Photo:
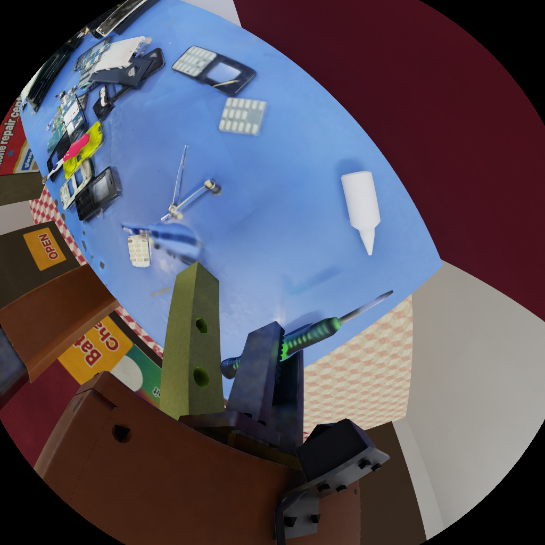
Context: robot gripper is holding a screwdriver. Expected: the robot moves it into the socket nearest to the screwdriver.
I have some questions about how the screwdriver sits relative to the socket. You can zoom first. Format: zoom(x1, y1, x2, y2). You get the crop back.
zoom(160, 330, 260, 430)
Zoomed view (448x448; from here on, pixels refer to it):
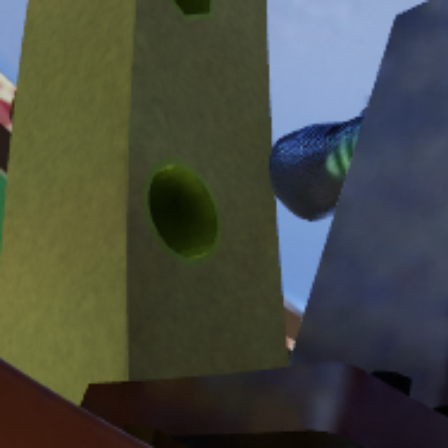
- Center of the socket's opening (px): (184, 211)
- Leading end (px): (292, 181)
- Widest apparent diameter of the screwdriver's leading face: 77 px
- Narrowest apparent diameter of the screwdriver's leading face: 51 px
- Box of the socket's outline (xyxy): [148, 165, 217, 257]
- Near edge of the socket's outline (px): (152, 220)
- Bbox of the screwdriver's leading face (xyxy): [263, 144, 320, 218]
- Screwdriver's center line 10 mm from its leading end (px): (333, 166)
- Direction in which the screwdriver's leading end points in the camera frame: [-0.81, 0.50, 0.32]
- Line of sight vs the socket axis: 49 deg
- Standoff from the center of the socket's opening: 23.3 mm
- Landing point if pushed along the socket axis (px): (194, 211)
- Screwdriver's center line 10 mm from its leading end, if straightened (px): (338, 166)
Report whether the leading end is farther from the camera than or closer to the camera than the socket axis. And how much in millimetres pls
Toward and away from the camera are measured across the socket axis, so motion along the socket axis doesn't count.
Farther, 2.9 mm
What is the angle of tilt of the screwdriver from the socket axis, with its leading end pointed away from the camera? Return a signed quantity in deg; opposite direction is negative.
7
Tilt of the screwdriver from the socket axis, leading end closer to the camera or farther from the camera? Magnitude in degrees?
Farther, 7 deg
